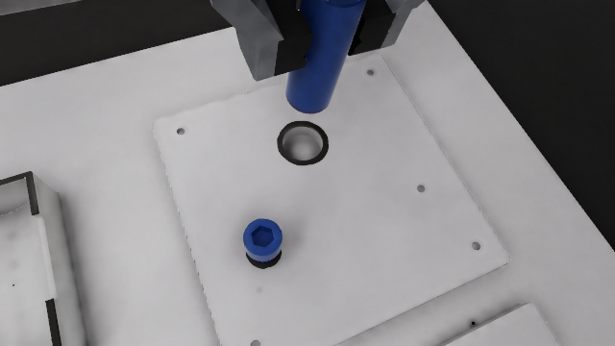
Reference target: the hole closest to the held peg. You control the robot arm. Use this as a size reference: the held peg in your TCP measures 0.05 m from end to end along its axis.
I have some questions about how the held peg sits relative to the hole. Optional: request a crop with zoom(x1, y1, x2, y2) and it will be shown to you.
zoom(170, 0, 450, 280)
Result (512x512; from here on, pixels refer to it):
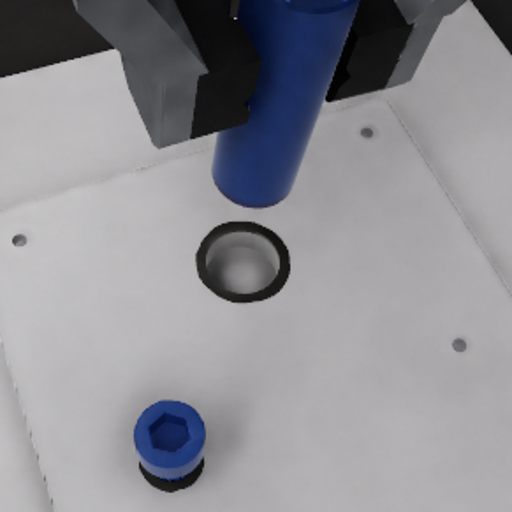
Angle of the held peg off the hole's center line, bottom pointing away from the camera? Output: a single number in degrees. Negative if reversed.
3
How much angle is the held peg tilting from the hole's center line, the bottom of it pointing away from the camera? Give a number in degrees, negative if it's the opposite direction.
3
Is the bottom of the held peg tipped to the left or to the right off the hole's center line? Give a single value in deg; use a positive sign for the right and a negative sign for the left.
-5
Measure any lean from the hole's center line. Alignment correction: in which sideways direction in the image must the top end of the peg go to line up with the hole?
Left
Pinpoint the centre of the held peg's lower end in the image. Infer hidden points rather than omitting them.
(253, 173)
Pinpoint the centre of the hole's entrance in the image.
(242, 260)
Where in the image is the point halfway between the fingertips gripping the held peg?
(264, 88)
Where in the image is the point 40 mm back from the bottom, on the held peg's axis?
(294, 19)
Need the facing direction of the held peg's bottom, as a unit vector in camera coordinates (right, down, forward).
[-0.14, 0.38, 0.91]
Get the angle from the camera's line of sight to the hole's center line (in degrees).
30 deg
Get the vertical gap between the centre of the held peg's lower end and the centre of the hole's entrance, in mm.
33.1 mm
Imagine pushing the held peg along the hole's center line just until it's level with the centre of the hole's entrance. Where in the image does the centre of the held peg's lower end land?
(243, 260)
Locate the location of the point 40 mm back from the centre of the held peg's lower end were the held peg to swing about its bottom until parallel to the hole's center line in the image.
(272, 4)
